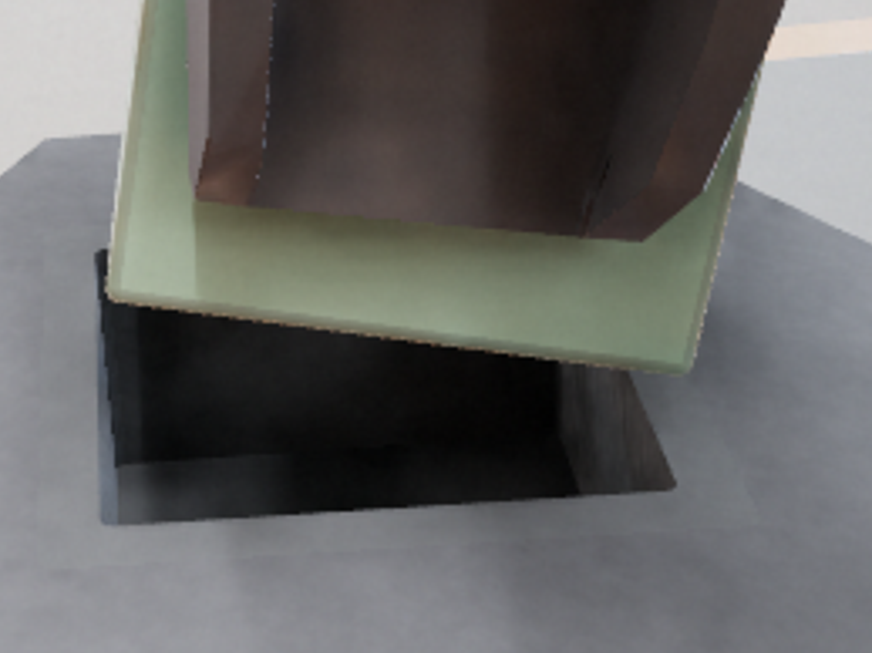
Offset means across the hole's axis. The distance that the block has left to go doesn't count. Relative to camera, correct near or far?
Far
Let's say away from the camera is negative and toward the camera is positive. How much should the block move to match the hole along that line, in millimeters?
-2.0 mm
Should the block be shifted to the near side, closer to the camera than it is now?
No
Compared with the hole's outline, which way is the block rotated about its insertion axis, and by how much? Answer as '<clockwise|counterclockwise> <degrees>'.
clockwise 3
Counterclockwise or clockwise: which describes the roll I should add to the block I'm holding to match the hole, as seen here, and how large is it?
Counterclockwise, 3°.
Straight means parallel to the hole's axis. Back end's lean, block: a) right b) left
a
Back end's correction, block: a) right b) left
b
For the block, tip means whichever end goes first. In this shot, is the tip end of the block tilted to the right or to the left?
It's tilted to the left.
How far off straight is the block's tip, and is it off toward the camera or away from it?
7°, toward the camera
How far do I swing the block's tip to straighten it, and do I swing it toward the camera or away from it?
7°, away from the camera
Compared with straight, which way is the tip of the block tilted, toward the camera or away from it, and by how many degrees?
Toward the camera, 7°
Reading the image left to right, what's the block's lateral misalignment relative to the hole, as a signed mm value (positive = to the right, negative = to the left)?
+1.5 mm
